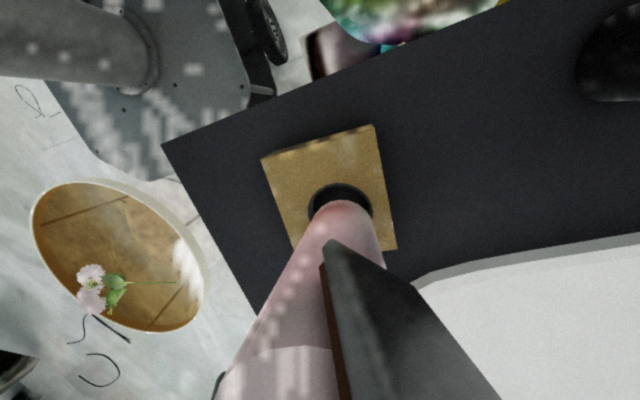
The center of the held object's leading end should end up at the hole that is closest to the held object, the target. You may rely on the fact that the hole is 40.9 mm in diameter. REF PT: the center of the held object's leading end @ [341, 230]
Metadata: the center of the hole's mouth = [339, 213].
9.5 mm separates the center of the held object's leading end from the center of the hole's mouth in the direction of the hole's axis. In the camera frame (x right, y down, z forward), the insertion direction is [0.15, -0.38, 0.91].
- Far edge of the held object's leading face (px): [337, 258]
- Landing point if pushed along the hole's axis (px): [342, 223]

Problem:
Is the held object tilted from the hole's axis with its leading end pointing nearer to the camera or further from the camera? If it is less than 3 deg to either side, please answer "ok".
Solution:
Further

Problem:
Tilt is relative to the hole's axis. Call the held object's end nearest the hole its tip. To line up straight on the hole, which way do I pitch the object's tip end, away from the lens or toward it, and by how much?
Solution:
Toward the lens, 11°

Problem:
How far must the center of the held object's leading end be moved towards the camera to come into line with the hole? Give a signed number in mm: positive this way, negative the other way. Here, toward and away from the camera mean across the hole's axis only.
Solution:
7

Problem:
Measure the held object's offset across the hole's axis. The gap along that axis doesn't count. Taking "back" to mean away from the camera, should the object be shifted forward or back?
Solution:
forward
